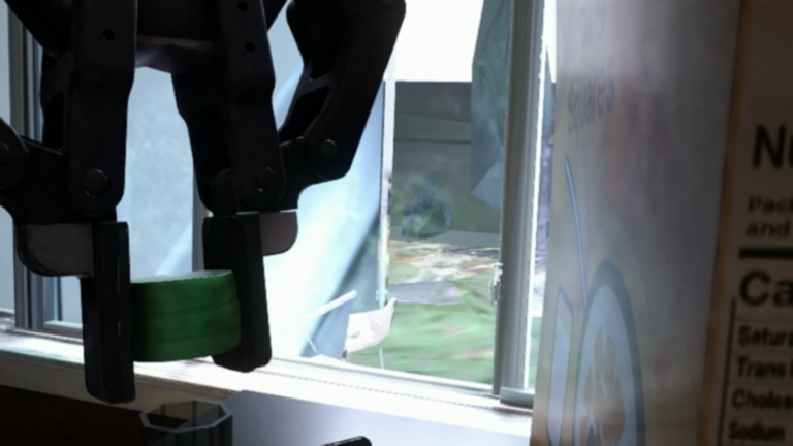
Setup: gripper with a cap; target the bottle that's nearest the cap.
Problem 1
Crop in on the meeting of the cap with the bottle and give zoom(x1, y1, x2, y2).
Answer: zoom(0, 166, 280, 446)
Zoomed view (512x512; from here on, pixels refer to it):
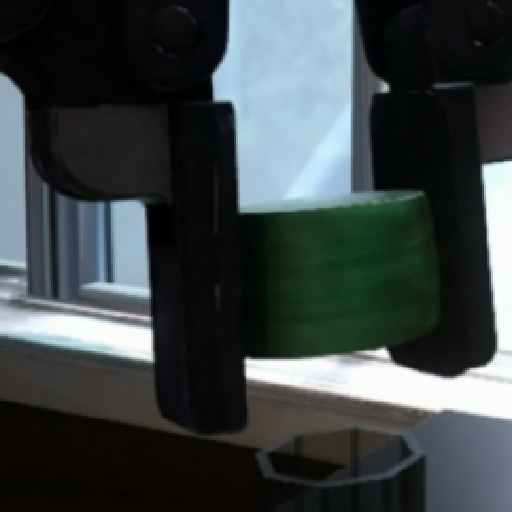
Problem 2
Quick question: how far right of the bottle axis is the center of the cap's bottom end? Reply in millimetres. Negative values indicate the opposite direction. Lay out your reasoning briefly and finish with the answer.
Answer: Lower end at (337, 338), bottle at (341, 453)
Gap along the axis ≈ 15.0 mm
Pushed straight on, it lands at (337, 454)
Its miss has a component of 3.7 px left
Scale that way ≈ 8.22 px/mm
Offset = 3.7 / 8.22 = 0.5 mm
Answer: -0.5
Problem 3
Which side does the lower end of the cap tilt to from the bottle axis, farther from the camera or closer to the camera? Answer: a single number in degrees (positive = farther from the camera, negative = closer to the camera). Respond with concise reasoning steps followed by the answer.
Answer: If it were straight, the cap would be seen about 74° from end-on
It's seen about 80° from end-on
Its upper end leans 80 - 74 = 6° farther from the camera, so its lower end points closer to the camera
Answer: -6
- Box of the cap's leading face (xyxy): [228, 317, 441, 363]
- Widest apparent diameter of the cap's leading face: 215 px
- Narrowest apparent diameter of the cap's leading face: 35 px
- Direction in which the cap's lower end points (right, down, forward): [0.08, 1.00, 0.03]
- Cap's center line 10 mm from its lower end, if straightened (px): (338, 261)
